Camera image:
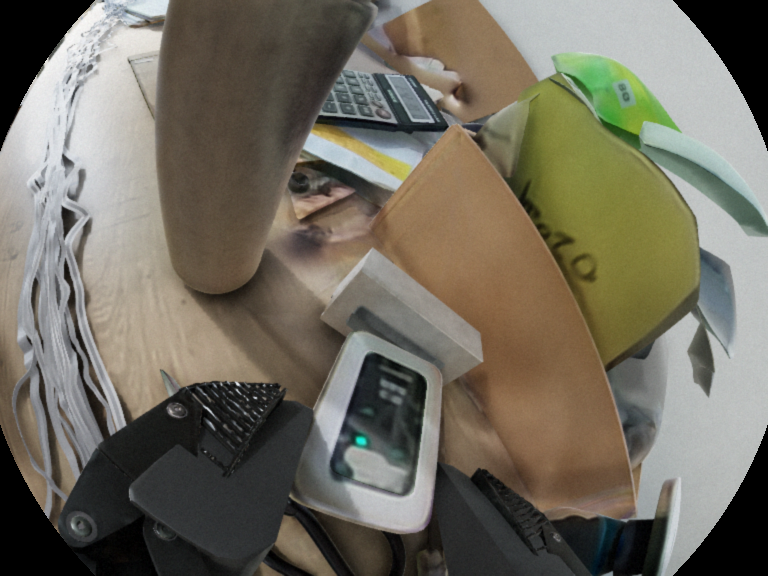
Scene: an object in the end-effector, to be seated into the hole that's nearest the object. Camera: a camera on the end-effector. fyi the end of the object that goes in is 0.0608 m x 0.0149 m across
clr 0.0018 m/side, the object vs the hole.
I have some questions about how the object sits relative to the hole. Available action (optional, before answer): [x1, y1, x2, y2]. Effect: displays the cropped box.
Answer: [170, 220, 520, 570]
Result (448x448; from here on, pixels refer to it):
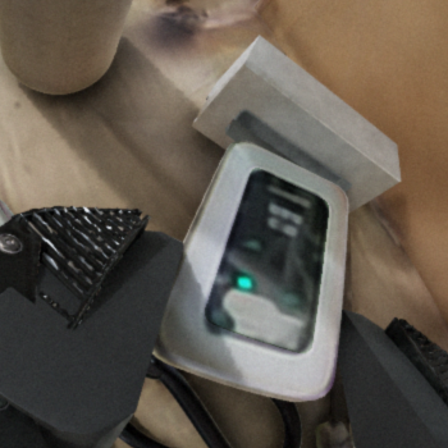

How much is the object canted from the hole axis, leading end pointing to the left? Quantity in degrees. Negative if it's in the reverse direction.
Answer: 0

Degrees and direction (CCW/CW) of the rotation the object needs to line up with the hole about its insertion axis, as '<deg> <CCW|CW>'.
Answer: 11 CW

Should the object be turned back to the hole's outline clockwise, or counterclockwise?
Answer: clockwise

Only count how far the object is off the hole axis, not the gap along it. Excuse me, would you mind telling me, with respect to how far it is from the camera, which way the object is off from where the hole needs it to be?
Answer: Too far from the camera

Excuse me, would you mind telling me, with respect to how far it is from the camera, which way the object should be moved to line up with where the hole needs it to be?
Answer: Nearer the camera
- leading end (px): [288, 170]
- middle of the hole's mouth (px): [290, 160]
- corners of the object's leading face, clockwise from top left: [244, 136], [342, 184], [326, 200], [233, 155]
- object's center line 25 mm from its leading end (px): [278, 212]
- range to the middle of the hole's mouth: 16.3 cm
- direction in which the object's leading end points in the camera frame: [0.19, -0.53, 0.83]
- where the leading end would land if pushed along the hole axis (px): [288, 169]
